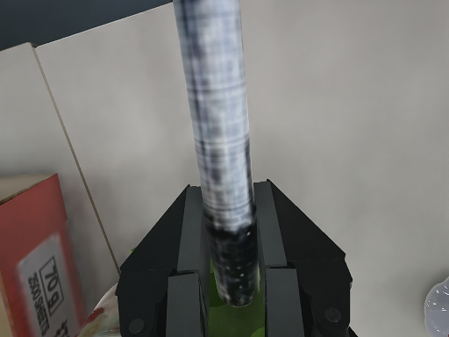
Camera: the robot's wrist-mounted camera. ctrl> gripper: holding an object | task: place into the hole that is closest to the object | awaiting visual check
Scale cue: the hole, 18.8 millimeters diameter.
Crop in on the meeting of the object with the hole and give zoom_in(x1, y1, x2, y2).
zoom_in(140, 137, 340, 337)
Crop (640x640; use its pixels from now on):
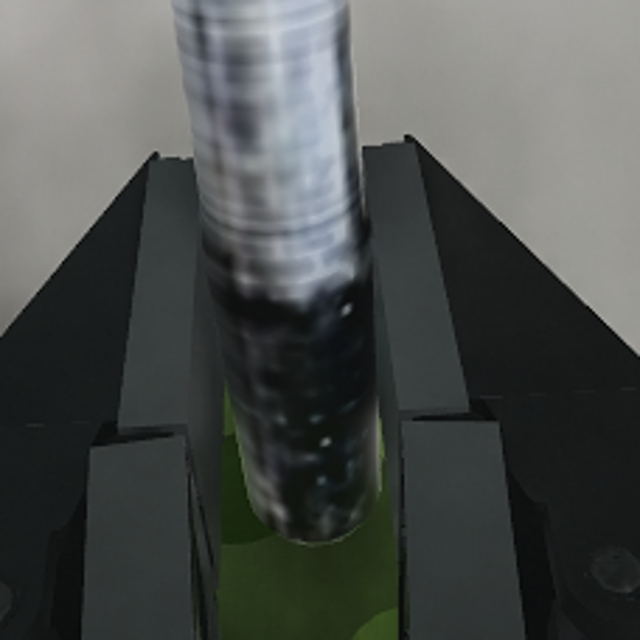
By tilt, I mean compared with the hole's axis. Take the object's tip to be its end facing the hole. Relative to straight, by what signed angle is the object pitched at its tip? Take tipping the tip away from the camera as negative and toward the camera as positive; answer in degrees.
+2°
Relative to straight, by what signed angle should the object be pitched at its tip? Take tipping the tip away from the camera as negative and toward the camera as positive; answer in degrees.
-2°
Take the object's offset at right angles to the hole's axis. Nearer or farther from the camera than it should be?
nearer
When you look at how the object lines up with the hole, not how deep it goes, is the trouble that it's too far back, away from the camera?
No
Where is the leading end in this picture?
(316, 502)
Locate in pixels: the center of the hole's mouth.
(242, 484)
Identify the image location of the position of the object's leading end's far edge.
(307, 459)
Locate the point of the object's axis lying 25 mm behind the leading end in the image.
(299, 348)
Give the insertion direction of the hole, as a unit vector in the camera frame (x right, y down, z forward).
[0.11, 0.88, 0.46]
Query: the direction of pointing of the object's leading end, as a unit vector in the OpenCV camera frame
[0.10, 0.89, 0.44]
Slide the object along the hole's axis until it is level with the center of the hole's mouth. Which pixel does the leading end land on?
(318, 519)
